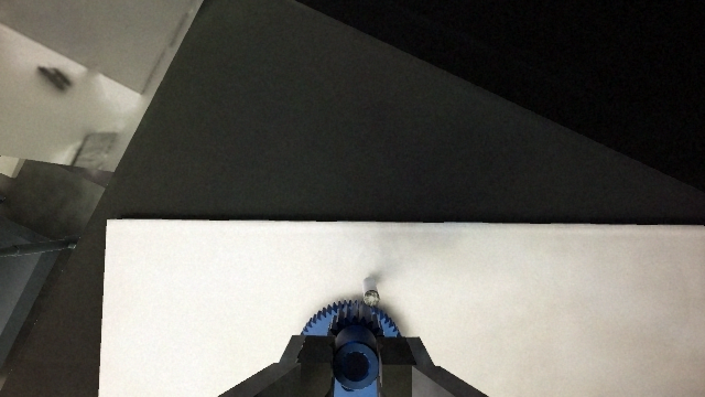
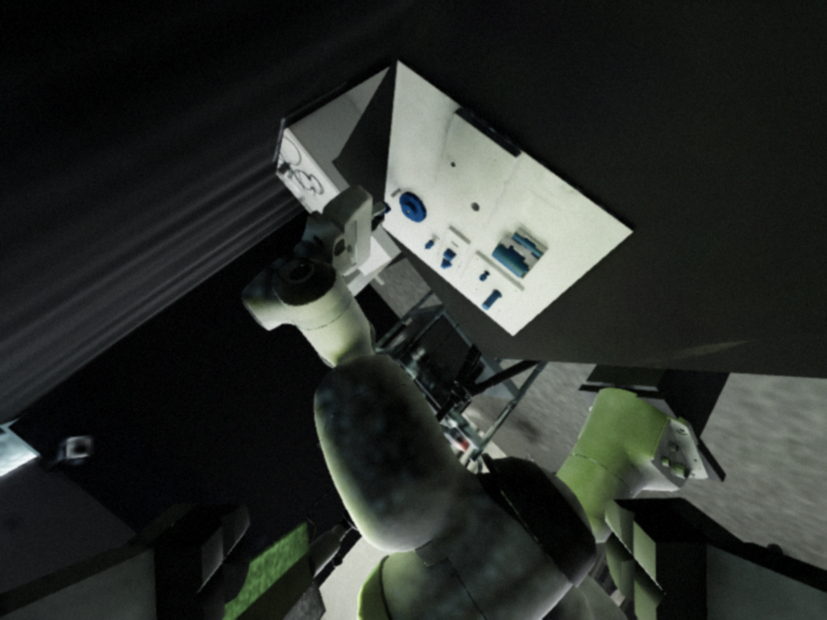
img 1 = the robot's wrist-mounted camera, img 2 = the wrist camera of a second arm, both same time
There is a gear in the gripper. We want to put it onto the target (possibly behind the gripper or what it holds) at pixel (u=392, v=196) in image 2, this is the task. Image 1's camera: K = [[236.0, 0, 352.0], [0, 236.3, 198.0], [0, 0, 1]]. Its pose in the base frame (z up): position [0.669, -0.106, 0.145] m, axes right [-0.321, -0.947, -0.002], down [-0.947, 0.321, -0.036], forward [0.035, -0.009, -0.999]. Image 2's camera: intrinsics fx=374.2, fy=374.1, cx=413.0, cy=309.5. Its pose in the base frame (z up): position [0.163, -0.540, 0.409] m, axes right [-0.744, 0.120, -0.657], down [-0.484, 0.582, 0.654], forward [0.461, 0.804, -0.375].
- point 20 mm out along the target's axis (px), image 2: (384,201)
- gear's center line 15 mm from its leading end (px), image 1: (355,354)
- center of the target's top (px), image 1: (371,298)
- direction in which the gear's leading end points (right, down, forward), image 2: [0.65, -0.66, 0.37]

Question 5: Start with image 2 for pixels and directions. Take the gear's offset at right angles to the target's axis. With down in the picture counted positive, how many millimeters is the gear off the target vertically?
8 mm

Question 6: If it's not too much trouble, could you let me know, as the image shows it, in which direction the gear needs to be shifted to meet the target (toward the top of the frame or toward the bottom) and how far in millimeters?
Toward the top of the frame, 8 mm
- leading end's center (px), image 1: (355,331)
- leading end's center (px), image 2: (386,206)

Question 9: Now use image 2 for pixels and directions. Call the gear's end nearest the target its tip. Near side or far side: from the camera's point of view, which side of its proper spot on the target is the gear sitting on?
Far side

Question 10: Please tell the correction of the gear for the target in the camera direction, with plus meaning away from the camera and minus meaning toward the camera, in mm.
-5 mm
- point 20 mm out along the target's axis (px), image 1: (375,317)
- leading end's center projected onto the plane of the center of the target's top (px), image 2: (393,200)
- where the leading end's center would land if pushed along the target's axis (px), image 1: (355,309)

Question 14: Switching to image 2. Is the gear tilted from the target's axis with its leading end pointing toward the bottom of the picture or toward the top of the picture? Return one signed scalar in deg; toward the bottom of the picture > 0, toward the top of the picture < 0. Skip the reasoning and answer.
0

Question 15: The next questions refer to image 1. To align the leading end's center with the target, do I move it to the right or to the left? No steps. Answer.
right

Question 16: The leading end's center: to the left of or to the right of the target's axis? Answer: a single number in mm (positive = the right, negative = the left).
-9
